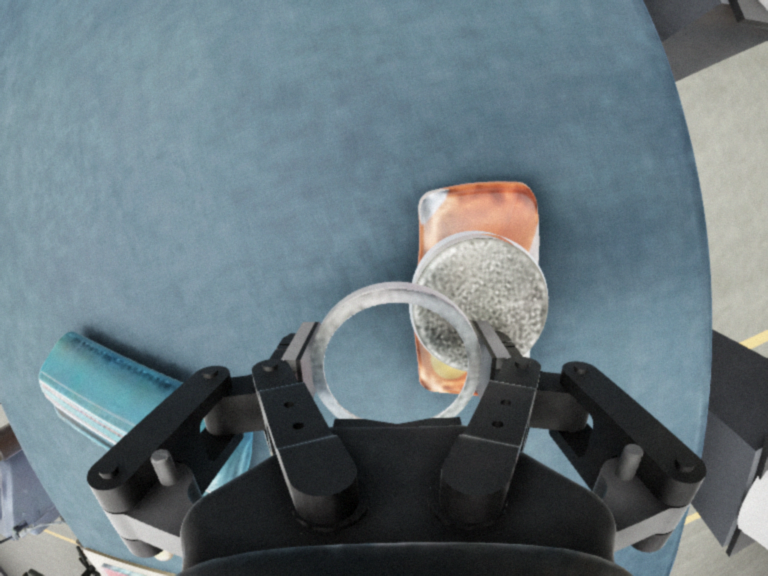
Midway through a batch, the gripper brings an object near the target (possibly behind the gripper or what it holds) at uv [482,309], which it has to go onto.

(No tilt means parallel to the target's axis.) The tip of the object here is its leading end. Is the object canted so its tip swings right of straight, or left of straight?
Left

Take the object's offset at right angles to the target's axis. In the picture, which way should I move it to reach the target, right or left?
right

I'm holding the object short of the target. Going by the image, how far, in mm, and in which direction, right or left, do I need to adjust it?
35.0 mm, right

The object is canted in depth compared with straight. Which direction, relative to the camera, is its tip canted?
Toward the camera

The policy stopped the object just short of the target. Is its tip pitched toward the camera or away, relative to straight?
Its tip is pitched toward the camera.

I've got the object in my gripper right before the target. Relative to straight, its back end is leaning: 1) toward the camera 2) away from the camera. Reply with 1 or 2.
2

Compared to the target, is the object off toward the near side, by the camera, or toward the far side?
Toward the far side, 13.1 mm.
